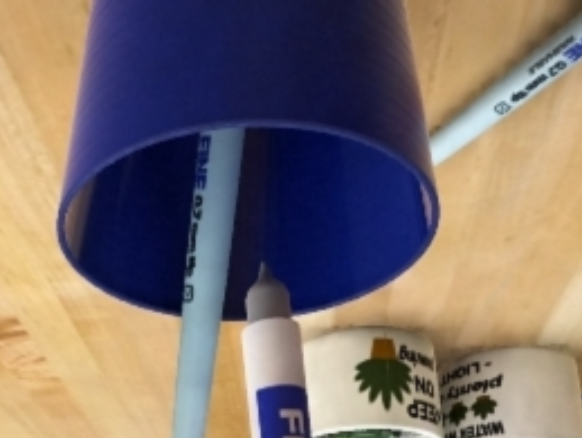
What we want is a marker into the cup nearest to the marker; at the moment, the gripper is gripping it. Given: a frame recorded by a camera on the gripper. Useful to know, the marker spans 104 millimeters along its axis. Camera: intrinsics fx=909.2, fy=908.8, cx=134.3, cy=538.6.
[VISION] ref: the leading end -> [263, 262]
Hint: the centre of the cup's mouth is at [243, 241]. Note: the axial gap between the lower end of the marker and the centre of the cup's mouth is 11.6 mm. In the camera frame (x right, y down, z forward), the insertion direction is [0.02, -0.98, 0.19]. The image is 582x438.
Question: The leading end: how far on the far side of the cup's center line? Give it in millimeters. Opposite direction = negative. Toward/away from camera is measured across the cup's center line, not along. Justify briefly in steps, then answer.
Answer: Leading end at [263, 262], cup at [243, 241]
Gap along the axis ≈ 11.6 mm
Pushed straight in, it lands at [263, 210]
Its miss has a component of 30.4 px to the near side
Scale that way ≈ 2.49 px/mm
Offset = 30.4 / 2.49 = 12.2 mm
Answer: -12.2

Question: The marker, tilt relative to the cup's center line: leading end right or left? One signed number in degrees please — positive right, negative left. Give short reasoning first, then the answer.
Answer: Leading end at [263, 262]
30 mm back along its center line: [277, 402]
If it were straight, that would be at [264, 403]
The difference has a component of 12.9 px right
At about 5.17 px/mm, that's 12.9 / 5.17 = 2.5 mm
Its tail end leans asin(2.5 / 30) = 5° that way, so its leading end points left
Answer: -5

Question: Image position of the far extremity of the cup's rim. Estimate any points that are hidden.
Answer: [245, 318]

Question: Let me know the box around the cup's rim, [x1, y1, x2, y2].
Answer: [64, 127, 432, 318]

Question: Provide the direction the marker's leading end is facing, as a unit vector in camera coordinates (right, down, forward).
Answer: [-0.06, -0.98, 0.21]
